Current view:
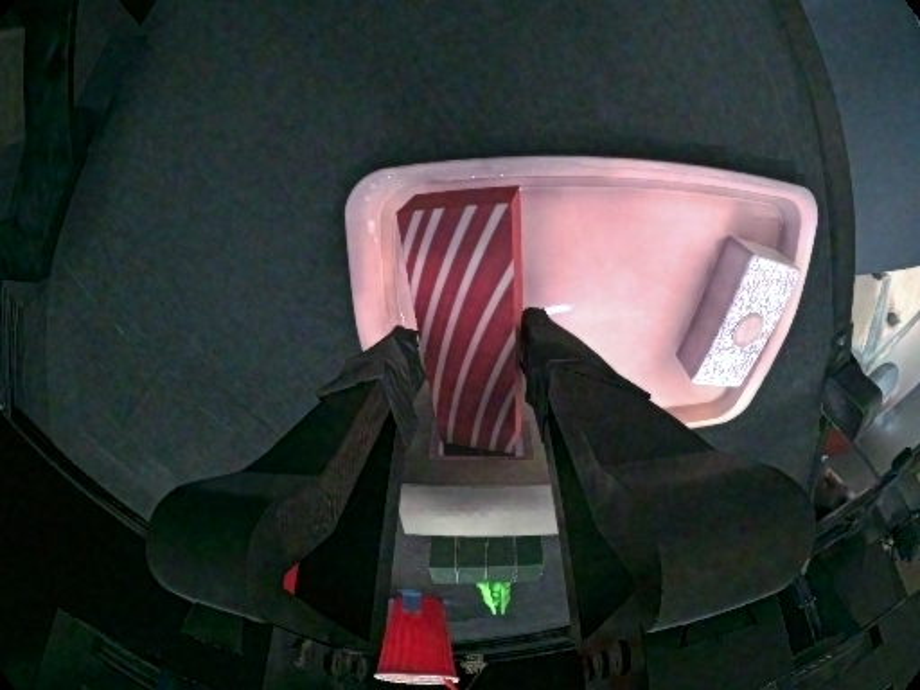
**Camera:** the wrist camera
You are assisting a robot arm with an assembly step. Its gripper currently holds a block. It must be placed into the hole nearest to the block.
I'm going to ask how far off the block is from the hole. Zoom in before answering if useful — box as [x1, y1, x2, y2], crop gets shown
[300, 160, 630, 490]
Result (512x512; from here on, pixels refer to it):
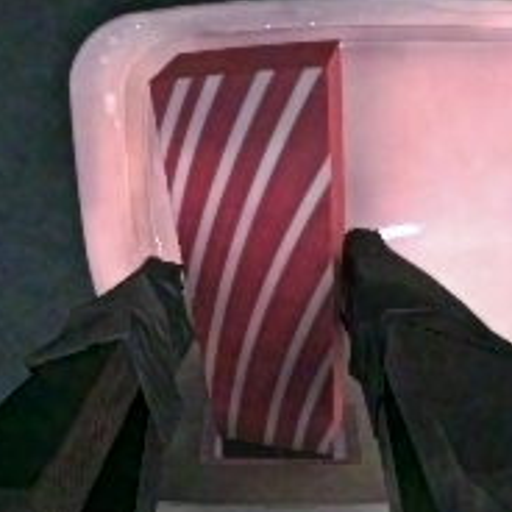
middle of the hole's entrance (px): (280, 433)
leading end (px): (280, 426)
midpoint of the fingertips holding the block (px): (263, 268)
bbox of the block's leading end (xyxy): [217, 398, 342, 455]
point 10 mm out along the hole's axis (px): (282, 401)
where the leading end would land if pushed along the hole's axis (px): (280, 431)
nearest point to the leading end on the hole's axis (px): (280, 427)
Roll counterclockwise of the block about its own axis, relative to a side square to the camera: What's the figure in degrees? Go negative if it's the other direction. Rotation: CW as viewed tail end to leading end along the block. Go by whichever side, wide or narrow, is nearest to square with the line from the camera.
-19.3
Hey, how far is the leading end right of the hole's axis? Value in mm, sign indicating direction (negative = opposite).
0.0
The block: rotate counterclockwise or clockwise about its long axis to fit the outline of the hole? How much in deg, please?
15.4° counterclockwise
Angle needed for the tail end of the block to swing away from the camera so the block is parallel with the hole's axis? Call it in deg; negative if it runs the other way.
2.5
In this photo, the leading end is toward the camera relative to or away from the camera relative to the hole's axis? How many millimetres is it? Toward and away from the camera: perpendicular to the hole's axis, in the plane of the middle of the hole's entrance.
0.4 mm away
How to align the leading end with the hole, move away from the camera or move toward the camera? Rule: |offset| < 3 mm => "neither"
neither
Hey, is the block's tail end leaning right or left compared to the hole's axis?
left
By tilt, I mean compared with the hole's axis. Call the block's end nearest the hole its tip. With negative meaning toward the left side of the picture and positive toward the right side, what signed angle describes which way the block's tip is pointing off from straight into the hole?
+5.8°
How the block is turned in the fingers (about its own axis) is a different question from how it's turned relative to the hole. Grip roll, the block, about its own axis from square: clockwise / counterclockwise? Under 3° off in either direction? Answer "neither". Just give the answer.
clockwise
